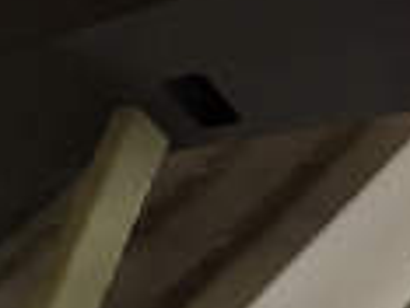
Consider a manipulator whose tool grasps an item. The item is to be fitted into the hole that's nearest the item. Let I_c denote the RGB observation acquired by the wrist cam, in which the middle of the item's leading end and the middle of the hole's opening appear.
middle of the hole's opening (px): (201, 101)
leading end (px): (143, 122)
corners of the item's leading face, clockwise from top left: (112, 105), (136, 101), (172, 139), (148, 142)
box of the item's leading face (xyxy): [112, 101, 172, 142]
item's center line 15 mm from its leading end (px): (99, 224)
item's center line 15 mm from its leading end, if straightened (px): (105, 225)
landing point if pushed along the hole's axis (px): (149, 104)

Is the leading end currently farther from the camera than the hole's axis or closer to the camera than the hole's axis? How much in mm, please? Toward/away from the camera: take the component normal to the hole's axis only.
3.8 mm farther

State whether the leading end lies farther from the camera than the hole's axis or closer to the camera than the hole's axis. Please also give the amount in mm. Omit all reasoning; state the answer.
3.8 mm farther

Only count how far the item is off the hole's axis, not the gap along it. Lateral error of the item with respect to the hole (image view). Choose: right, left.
Left

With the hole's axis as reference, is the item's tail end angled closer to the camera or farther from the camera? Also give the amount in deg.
1° farther

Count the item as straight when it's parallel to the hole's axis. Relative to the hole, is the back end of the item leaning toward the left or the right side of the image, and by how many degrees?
Toward the left side, 3 degrees

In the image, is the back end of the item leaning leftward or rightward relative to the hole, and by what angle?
Leftward, 3°
